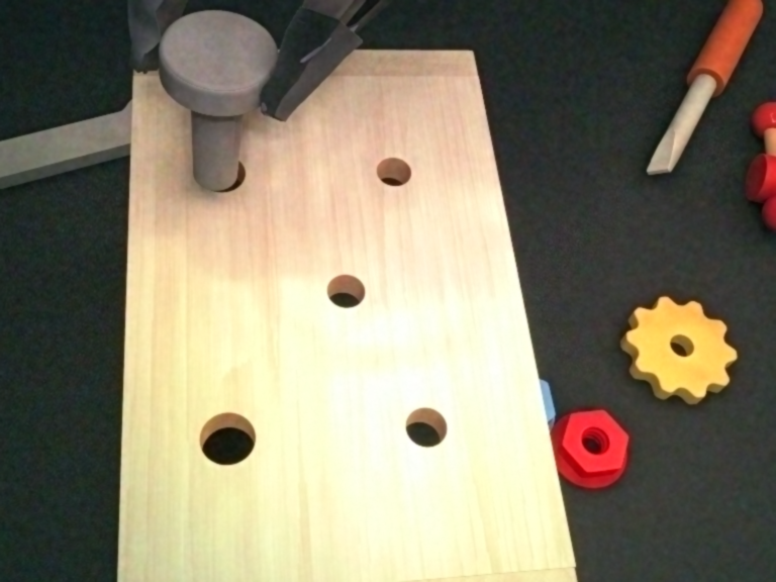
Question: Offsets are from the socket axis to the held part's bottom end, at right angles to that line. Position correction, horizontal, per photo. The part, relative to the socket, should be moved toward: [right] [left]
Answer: Right
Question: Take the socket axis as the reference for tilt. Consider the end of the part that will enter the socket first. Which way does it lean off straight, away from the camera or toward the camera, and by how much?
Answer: Toward the camera, 4°
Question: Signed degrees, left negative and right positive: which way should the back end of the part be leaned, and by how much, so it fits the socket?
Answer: -4°
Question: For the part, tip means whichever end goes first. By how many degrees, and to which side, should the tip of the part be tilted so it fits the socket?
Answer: 4° to the right
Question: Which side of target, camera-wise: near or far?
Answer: Near.
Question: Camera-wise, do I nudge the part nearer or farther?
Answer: farther
